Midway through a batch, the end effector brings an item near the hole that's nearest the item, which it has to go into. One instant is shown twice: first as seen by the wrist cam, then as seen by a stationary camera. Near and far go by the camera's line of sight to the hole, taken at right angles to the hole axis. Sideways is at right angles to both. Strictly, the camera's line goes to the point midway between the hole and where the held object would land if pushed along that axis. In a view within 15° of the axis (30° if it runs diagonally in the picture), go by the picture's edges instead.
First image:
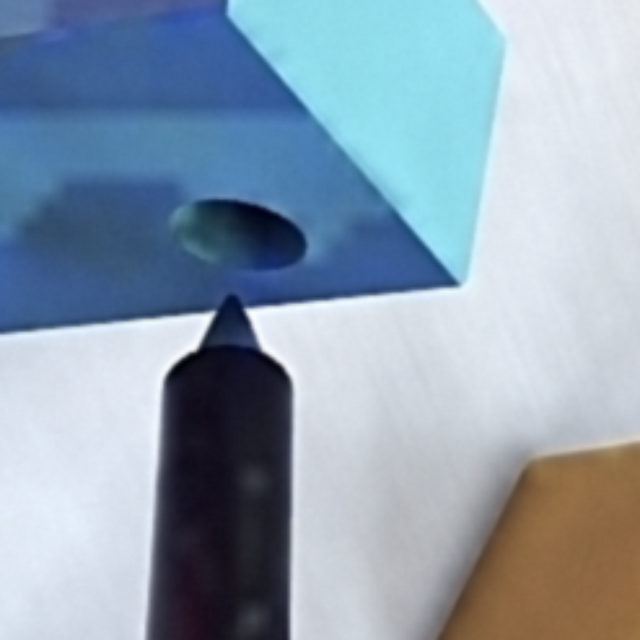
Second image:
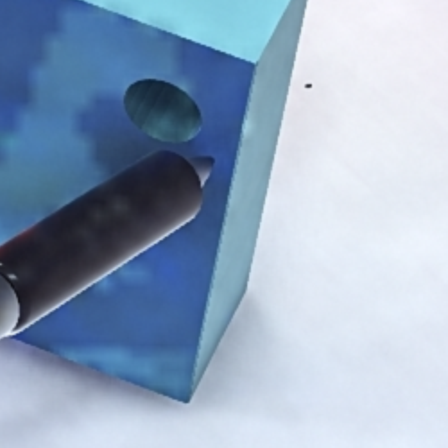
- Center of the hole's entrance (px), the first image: [238, 235]
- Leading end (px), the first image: [232, 298]
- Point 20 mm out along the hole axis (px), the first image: [184, 475]
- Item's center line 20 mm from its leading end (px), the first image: [223, 482]
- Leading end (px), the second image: [211, 160]
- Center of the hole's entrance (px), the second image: [162, 111]
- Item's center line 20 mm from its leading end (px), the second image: [130, 211]
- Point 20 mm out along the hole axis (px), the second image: [105, 215]
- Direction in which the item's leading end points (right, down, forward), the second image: [0.49, -0.33, 0.80]
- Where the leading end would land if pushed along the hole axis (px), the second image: [213, 156]
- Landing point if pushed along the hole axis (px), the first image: [234, 290]
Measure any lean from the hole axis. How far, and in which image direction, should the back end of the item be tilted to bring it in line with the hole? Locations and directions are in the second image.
17° to the right
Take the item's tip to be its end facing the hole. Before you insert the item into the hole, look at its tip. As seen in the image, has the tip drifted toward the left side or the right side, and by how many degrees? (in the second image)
The right side, 17 degrees
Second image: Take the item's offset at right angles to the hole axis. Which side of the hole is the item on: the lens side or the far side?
the far side
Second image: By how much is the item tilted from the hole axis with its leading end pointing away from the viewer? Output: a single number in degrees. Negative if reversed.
15
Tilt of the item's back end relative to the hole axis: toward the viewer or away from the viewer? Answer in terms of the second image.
Toward
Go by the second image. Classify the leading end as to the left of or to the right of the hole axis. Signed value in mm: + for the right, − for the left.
8.5
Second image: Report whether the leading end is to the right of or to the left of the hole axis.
Right
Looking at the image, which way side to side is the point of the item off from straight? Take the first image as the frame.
Left
